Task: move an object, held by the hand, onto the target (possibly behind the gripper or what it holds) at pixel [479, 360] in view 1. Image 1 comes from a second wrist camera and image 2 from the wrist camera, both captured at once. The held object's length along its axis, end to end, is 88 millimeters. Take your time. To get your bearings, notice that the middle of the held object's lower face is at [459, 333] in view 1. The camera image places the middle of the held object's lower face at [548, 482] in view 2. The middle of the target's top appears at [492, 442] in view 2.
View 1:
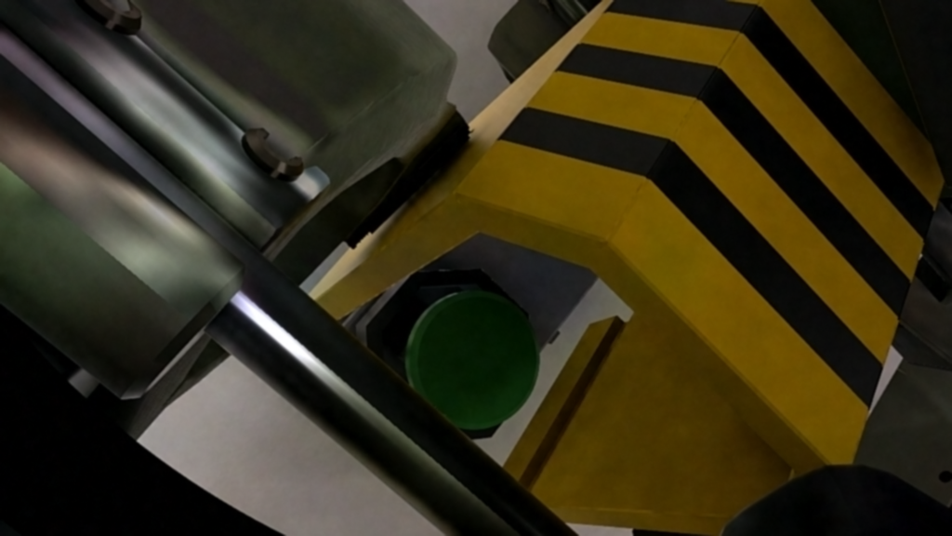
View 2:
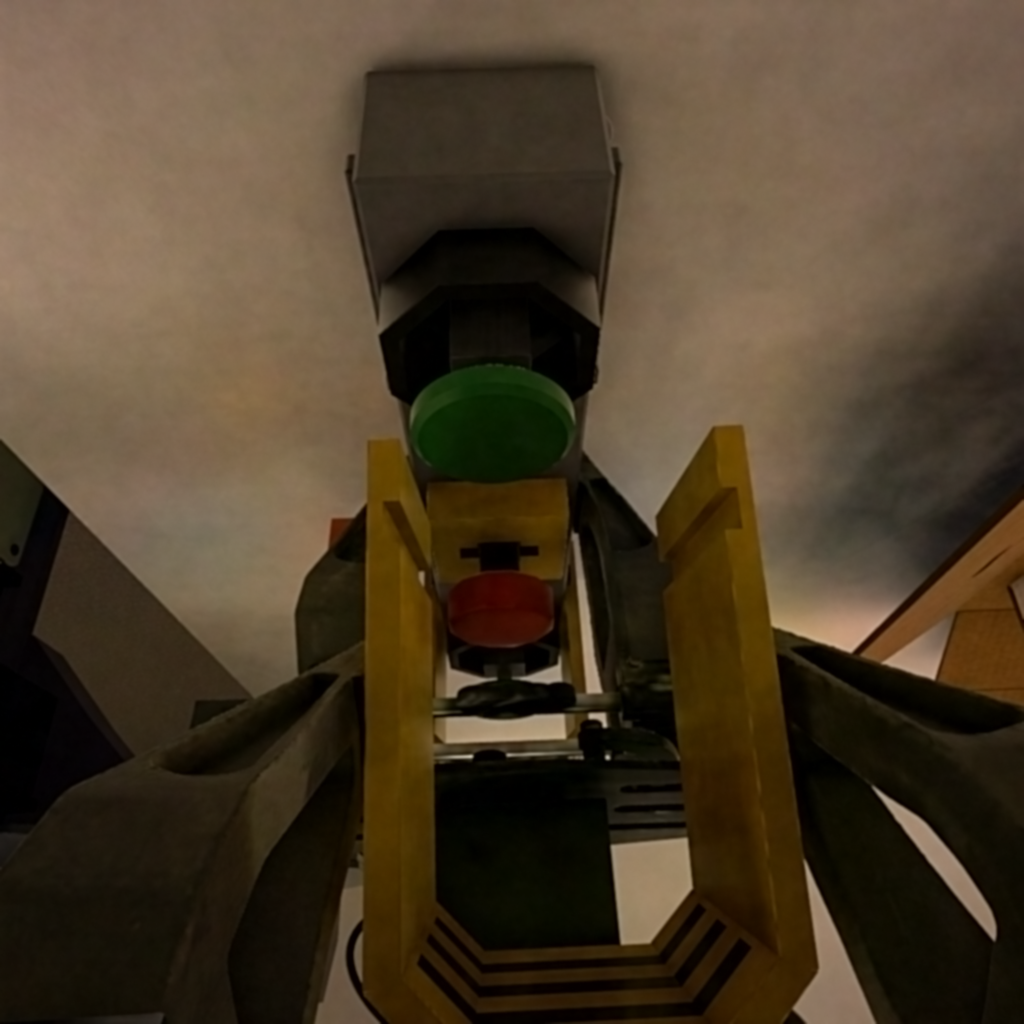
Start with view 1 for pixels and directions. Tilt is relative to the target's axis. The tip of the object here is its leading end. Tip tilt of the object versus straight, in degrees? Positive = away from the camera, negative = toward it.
-8°

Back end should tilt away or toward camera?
toward

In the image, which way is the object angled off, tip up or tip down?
Tip down

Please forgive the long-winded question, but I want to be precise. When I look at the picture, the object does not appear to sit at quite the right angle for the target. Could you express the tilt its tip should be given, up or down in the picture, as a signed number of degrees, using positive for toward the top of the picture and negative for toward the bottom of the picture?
+12°

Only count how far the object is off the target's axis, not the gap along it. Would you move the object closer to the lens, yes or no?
No

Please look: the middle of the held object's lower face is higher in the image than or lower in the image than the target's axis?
higher

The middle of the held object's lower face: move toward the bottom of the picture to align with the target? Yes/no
yes
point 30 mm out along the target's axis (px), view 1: [530, 368]
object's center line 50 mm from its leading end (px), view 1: [602, 277]
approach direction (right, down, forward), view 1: [-0.32, 0.06, 0.94]
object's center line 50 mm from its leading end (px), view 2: [565, 764]
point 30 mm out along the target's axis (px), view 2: [496, 582]
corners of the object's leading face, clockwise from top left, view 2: [367, 438], [744, 423], [677, 514], [407, 525]
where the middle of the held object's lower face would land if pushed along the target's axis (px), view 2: [545, 439]
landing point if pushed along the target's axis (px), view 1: [446, 332]
